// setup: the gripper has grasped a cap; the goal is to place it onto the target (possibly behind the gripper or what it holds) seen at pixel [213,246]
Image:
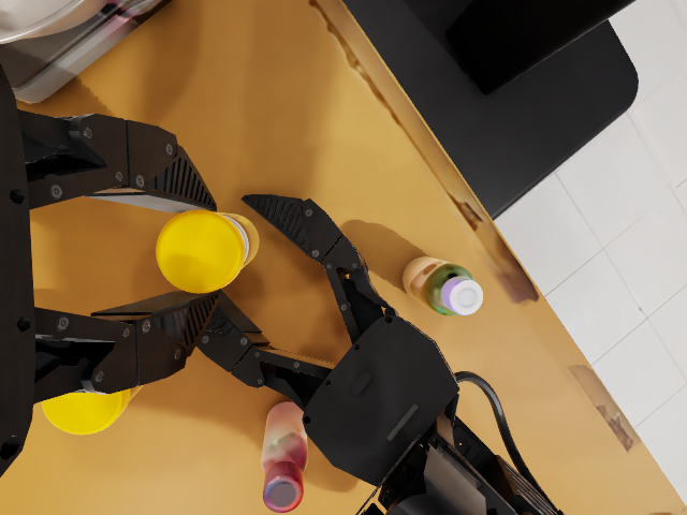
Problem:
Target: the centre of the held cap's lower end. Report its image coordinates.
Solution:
(205, 251)

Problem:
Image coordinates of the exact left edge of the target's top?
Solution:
(179, 247)

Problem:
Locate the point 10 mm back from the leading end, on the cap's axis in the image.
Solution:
(199, 251)

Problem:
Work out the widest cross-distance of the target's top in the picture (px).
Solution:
68

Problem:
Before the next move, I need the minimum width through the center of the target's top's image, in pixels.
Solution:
64

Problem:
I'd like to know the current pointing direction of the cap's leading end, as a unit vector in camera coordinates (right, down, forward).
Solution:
[-0.06, -0.02, 1.00]

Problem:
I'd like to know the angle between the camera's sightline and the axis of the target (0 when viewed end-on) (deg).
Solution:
13.0

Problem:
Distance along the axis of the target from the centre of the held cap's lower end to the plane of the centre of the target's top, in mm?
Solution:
Can't tell exactly when looking along the axis: roughly 0 to 19 mm. A look from the side would help.

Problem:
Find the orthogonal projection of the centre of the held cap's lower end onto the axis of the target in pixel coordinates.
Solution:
(208, 248)

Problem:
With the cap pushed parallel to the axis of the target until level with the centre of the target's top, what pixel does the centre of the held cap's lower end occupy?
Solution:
(211, 249)

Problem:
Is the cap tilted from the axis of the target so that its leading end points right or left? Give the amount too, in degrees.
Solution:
4.3 degrees right

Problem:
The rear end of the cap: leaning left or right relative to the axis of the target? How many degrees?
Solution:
4.3 degrees left
